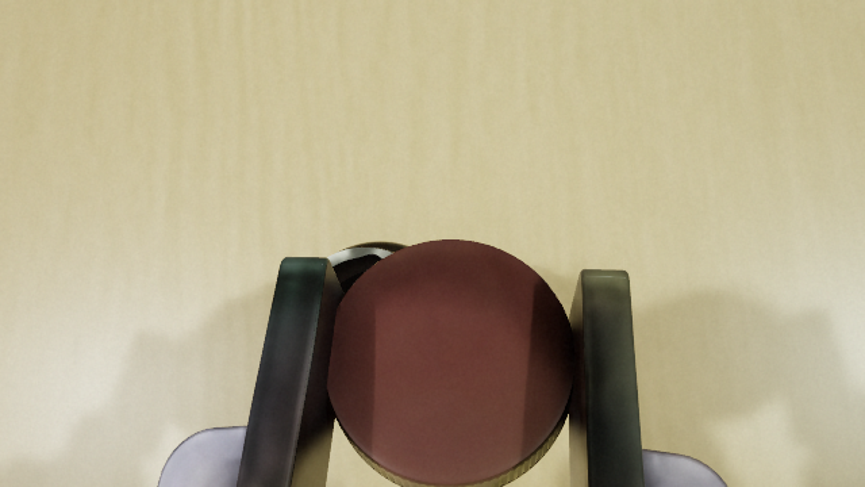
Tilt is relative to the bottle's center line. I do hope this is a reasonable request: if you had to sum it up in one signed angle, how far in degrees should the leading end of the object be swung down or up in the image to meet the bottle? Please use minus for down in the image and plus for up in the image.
+14°

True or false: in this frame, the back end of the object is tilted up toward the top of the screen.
True

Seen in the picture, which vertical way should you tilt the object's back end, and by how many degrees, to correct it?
Down, 14°

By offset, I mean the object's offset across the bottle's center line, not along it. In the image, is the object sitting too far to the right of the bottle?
Yes

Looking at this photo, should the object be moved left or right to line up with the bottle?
It should be moved left.

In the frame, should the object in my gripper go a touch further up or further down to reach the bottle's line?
up

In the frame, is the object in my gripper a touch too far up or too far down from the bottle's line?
down
